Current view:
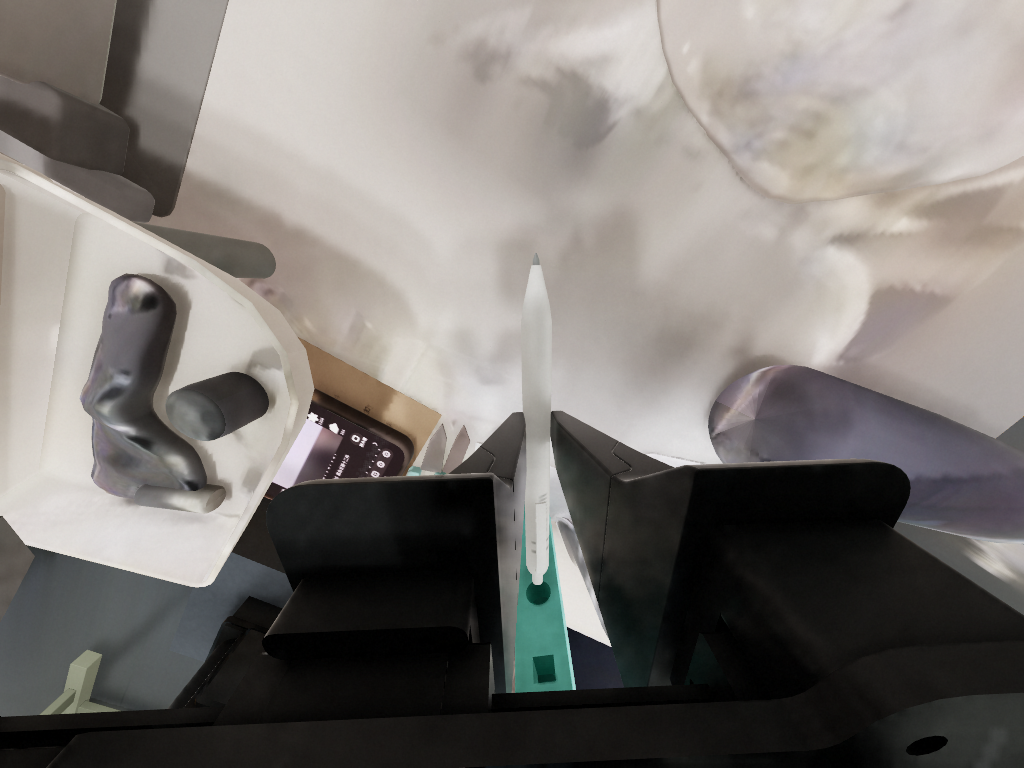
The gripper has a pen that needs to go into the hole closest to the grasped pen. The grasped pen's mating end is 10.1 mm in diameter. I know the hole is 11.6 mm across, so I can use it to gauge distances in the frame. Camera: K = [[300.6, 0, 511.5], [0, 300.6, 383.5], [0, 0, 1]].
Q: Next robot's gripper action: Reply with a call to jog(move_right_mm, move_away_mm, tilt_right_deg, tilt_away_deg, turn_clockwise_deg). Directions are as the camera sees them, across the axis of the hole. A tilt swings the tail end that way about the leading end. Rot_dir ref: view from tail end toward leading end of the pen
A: jog(-0.8, -1.7, -10, 3, 0)
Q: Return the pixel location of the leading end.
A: (537, 581)
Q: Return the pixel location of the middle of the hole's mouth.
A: (538, 592)
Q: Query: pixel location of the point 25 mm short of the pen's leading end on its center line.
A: (537, 539)
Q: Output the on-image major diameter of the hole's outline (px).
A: 25 px
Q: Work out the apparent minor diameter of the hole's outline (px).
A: 24 px
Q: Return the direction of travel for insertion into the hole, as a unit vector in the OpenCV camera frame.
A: [0.20, 0.93, 0.31]
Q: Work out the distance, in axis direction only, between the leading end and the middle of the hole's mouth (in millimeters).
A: 4.7 mm
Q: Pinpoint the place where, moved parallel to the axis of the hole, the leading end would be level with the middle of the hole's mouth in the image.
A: (539, 588)
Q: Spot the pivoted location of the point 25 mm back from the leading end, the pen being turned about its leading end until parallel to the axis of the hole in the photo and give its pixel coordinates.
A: (527, 539)
